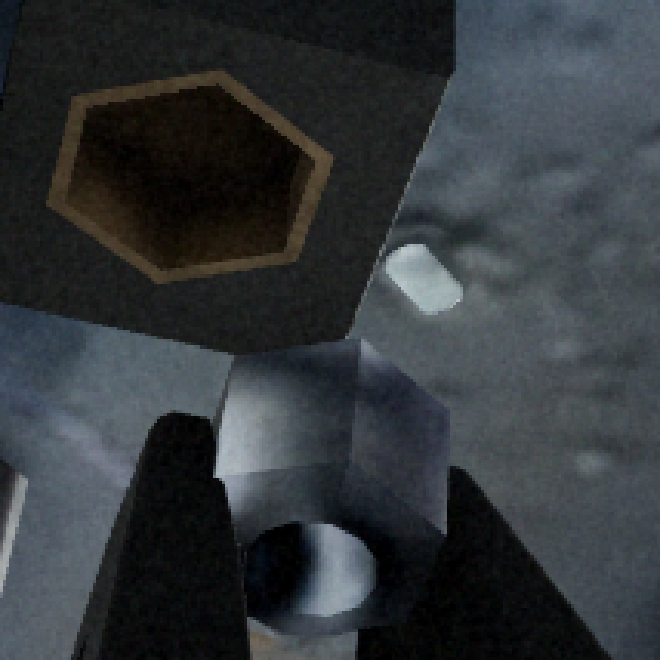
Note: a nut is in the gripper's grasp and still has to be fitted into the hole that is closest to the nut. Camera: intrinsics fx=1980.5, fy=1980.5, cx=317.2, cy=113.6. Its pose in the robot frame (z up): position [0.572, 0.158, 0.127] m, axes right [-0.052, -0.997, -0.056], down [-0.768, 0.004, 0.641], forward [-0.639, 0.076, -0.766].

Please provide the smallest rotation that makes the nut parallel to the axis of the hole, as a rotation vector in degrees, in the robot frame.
[1, -5, 0]
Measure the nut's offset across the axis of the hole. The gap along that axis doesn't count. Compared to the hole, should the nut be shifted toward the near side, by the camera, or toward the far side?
Toward the near side, 7 mm.
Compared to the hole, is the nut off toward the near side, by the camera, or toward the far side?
Toward the far side, 7 mm.
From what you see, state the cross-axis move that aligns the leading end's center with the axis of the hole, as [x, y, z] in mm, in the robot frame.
[8.6, 10.1, 0.0]
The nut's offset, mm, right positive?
11 mm
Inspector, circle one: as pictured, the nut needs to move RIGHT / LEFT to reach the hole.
Left
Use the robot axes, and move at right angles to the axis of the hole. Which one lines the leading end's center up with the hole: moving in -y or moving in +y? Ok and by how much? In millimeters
+y, 10 mm
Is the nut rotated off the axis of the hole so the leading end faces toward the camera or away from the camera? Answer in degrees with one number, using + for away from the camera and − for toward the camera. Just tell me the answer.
5
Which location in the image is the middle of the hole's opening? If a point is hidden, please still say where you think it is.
[188, 181]
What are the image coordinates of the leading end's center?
[326, 428]
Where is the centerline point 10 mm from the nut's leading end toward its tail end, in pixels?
[313, 540]
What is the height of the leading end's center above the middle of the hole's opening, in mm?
15 mm
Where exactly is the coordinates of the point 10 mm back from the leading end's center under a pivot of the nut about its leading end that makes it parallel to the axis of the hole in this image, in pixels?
[317, 549]
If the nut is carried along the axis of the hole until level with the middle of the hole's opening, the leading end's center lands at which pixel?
[337, 269]
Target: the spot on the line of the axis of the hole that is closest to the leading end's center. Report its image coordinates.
[163, 338]
